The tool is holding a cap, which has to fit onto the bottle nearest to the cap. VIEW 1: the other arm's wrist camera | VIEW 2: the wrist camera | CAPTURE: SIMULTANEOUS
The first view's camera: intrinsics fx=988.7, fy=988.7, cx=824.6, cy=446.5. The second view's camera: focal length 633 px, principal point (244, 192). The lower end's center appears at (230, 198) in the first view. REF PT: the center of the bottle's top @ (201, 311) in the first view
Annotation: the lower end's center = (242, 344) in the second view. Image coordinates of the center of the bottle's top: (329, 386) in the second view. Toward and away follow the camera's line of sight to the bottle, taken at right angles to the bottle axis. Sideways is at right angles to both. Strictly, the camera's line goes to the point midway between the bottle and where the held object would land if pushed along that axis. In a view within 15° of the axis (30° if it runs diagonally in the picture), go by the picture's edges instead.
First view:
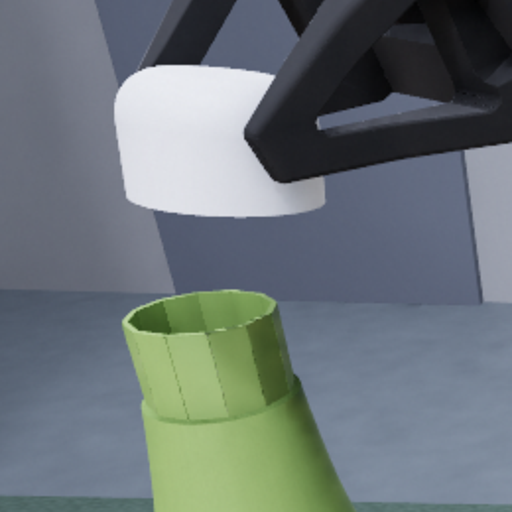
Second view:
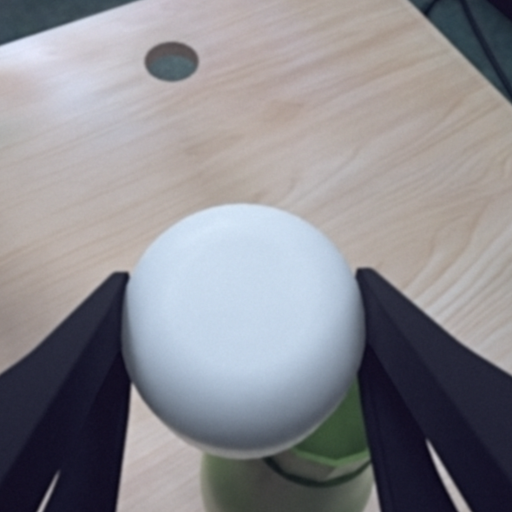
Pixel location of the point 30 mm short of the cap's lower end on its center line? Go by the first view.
(215, 73)
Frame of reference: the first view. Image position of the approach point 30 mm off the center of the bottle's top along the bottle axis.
(172, 204)
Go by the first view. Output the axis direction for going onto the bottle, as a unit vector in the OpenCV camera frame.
[-0.04, 0.89, 0.46]
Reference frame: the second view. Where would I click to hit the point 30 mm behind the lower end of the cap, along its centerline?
(245, 302)
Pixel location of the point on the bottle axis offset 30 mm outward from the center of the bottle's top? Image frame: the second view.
(352, 348)
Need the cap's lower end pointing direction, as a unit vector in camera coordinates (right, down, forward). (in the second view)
[-0.02, 0.44, 0.90]
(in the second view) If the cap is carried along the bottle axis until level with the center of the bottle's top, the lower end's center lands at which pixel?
(235, 389)
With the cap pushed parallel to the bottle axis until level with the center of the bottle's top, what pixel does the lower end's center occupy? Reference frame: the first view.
(261, 327)
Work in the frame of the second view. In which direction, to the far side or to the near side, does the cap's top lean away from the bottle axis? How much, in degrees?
Near side, 6°
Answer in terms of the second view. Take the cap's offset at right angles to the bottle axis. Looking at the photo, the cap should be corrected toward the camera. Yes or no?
No
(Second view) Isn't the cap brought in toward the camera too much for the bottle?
Yes
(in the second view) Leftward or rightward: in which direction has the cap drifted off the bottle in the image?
Leftward
